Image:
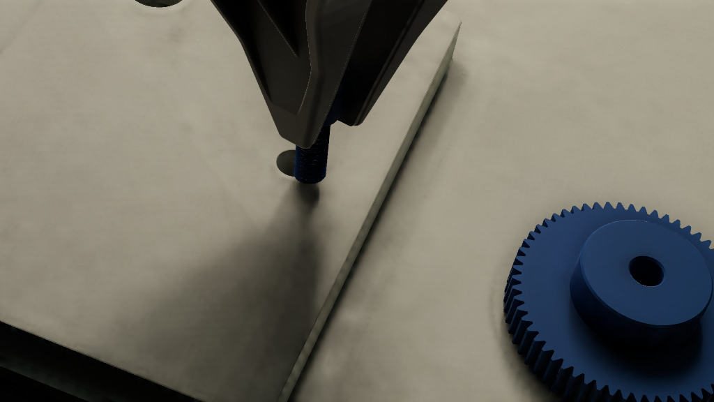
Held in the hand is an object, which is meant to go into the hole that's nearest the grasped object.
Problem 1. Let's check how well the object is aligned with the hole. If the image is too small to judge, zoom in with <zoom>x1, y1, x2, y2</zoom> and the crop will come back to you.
<zoom>260, 120, 390, 250</zoom>
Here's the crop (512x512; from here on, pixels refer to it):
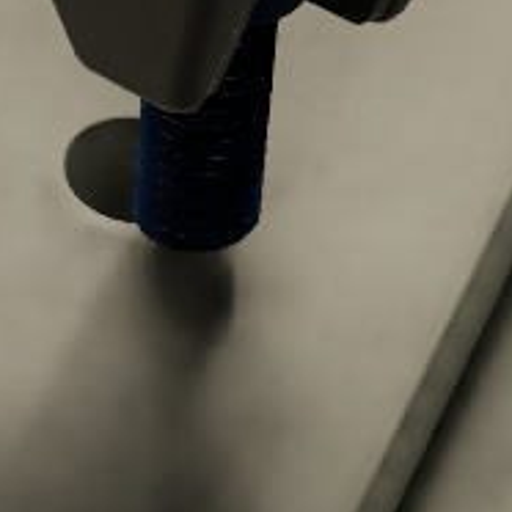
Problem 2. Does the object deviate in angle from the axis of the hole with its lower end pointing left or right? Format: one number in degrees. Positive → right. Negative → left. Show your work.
Lower end at (196, 212)
10 mm back along its center line: (206, 94)
If it were straight, that would be at (215, 106)
The difference has a component of 11.1 px left
At about 16.1 px/mm, that's 11.1 / 16.1 = 0.7 mm
Its tail end leans asin(0.7 / 10) = 4° that way, so its lower end points right
So: 4
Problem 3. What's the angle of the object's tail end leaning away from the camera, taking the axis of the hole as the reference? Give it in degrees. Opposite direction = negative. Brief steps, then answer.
If it were straight, the object would be seen about 42° from end-on
It's seen about 48° from end-on
Its tail end leans 48 - 42 = 6° away from the camera, so its lower end points toward the camera
So: 6
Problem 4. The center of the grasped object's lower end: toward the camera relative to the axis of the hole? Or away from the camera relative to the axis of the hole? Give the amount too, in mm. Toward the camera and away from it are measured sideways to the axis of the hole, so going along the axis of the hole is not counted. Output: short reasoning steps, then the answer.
Lower end at (196, 212), hole at (134, 169)
Gap along the axis ≈ 3.2 mm
Pushed straight in, it lands at (190, 245)
Its miss has a component of 65.4 px toward the camera
Scale that way ≈ 11.58 px/mm
Offset = 65.4 / 11.58 = 5.6 mm
So: toward, 5.6 mm
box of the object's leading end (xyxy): [132, 170, 259, 256]
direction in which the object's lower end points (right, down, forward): [-0.08, 0.73, 0.68]
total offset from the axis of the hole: 7.1 mm
